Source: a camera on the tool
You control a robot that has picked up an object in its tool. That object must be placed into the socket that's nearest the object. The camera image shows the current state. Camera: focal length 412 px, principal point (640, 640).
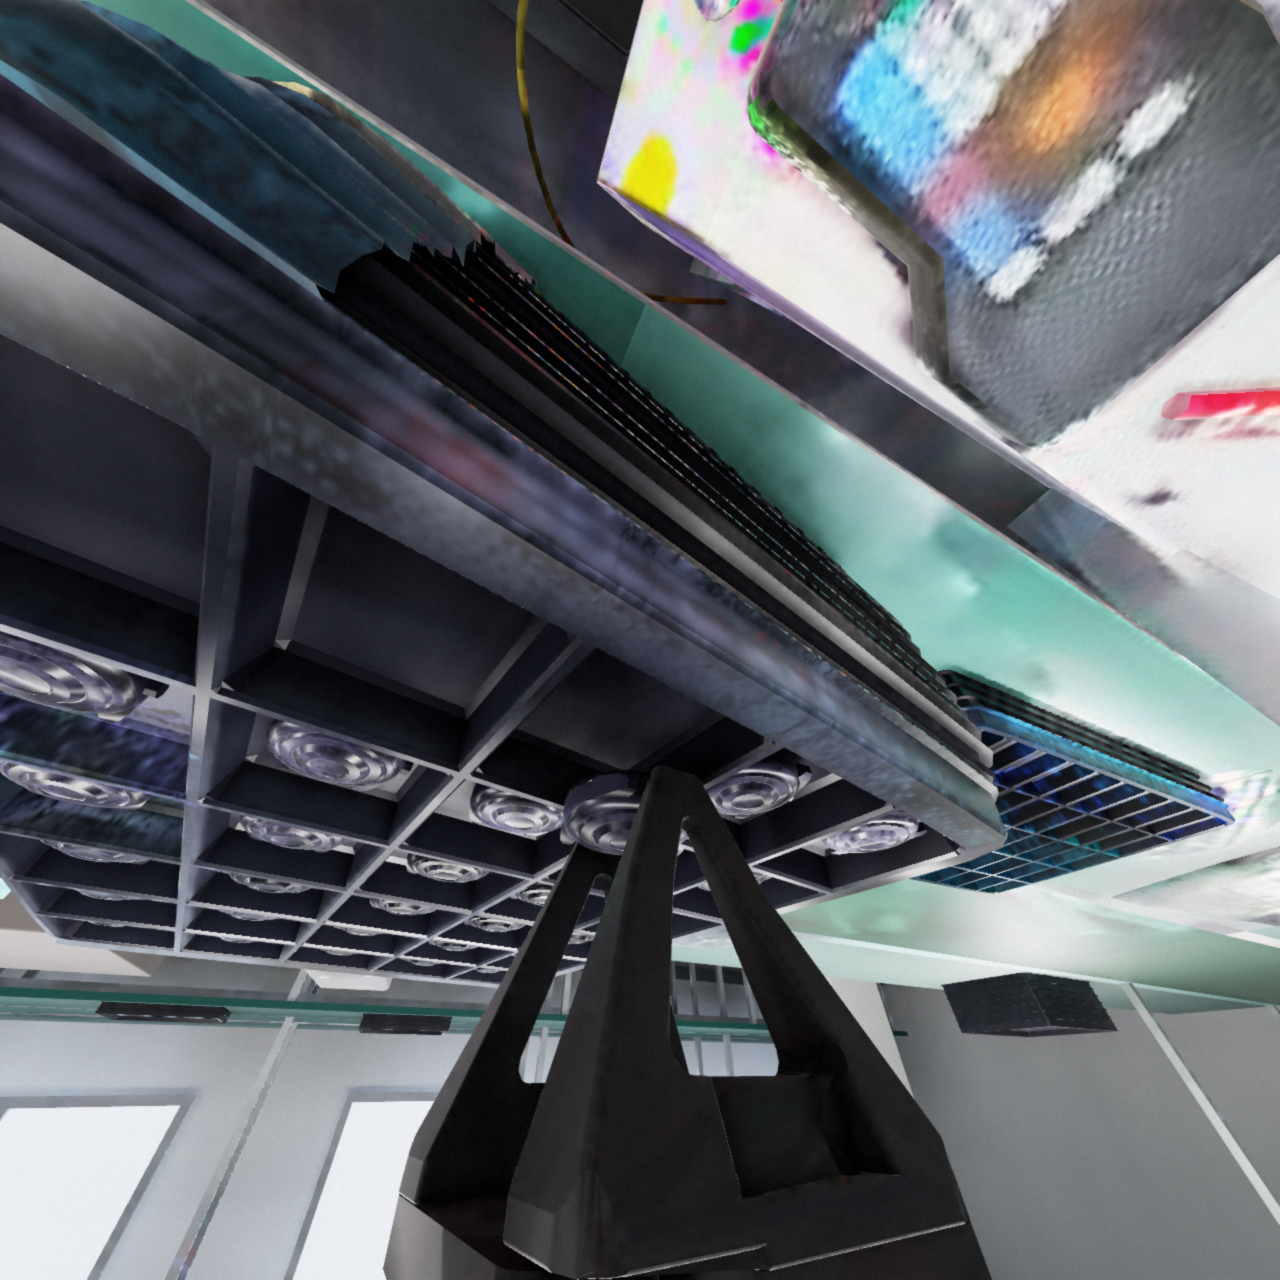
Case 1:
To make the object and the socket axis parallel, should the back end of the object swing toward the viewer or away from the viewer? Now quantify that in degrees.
0.6 degrees away

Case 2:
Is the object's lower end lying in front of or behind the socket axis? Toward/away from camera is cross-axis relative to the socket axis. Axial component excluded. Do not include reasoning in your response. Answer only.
Behind

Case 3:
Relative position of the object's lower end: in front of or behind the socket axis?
Behind

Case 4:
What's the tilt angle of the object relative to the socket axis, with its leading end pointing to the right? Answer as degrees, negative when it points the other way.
-0.2

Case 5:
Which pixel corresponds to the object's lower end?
(630, 800)

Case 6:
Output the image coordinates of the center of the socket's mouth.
(616, 760)

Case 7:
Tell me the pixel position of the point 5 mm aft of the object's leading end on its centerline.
(630, 816)

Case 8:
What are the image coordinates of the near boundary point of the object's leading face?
(632, 766)

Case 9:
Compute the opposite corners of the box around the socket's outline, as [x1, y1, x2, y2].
[469, 647, 776, 826]

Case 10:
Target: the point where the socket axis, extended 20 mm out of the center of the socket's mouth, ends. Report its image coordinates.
(613, 830)

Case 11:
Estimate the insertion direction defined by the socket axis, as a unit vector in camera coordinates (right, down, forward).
[0.00, -0.68, 0.73]

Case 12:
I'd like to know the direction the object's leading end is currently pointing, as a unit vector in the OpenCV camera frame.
[-0.01, -0.67, 0.74]

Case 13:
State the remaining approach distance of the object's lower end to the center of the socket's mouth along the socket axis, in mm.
4.1 mm

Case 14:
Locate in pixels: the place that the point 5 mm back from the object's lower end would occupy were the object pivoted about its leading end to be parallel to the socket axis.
(630, 816)

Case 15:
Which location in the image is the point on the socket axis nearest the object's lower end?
(615, 772)

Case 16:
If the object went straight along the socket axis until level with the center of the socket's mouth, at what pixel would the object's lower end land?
(630, 788)
